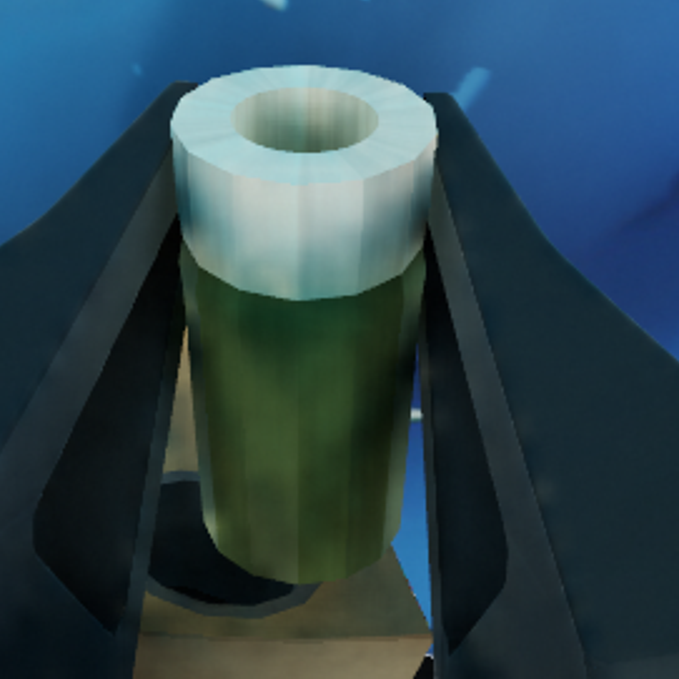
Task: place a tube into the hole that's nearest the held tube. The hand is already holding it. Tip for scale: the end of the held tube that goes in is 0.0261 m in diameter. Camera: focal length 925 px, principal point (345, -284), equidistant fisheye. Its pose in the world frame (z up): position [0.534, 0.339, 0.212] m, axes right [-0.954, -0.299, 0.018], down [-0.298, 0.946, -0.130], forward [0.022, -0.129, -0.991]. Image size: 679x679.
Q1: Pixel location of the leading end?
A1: (302, 512)
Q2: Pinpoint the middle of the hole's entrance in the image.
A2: (216, 539)
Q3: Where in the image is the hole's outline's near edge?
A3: (191, 599)
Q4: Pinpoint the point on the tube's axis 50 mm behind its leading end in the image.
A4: (302, 229)
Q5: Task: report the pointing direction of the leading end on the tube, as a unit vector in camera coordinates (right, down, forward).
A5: [-0.02, 1.00, 0.04]
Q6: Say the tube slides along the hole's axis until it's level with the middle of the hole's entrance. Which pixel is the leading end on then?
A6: (280, 569)
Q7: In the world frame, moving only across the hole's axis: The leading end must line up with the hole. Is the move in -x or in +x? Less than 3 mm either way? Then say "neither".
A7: +x
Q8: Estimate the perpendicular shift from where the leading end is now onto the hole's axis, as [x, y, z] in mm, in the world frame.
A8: [9.4, 0.4, -3.8]
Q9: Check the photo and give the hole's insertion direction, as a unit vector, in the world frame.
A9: [-0.05, 1.00, 0.00]
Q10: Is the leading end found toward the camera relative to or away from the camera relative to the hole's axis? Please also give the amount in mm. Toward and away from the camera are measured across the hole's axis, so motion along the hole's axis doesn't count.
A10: Toward, 2.4 mm
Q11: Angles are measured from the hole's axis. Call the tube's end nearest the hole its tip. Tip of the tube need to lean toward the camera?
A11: Yes
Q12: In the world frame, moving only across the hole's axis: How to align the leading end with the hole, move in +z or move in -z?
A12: -z
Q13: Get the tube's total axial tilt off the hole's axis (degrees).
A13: 17°
